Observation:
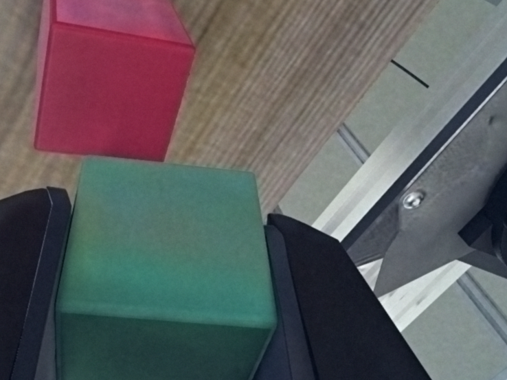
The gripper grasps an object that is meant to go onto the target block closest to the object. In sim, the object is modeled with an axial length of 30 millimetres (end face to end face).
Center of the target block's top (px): [113, 102]
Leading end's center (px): [161, 219]
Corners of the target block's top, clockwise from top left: [50, 22], [199, 48], [164, 167], [32, 153]
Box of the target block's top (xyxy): [32, 22, 199, 167]
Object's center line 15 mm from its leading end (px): [159, 286]
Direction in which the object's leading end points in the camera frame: [0.00, -0.66, 0.75]
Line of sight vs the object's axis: 47 deg
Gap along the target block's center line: 23 mm
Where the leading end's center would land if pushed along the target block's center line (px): [143, 149]
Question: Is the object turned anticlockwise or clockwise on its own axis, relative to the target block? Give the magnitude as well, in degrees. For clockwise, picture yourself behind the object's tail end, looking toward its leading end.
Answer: 7 deg anticlockwise
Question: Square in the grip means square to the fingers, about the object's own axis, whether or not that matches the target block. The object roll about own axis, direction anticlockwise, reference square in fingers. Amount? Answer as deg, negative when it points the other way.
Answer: 0
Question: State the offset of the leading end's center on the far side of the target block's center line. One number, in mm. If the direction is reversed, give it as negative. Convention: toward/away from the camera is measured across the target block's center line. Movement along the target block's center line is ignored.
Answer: 13
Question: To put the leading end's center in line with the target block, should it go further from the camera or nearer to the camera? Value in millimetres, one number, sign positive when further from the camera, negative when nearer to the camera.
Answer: -13
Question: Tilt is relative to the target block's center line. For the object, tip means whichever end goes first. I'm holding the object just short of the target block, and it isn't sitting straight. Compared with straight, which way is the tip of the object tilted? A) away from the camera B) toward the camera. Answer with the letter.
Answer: B
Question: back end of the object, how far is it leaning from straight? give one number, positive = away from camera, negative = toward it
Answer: +5°
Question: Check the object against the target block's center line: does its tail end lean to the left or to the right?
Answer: Left
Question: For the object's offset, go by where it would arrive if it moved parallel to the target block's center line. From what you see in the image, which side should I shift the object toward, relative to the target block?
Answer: The left
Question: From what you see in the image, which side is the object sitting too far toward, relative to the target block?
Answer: The right
